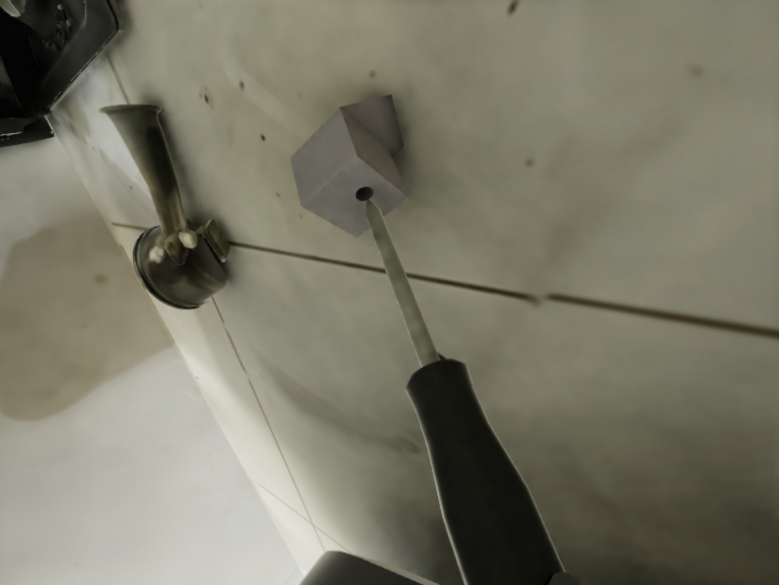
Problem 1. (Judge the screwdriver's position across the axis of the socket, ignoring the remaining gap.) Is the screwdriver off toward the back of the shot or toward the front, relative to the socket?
Toward the front

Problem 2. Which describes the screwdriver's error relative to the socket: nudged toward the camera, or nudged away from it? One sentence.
It's nudged toward the camera.
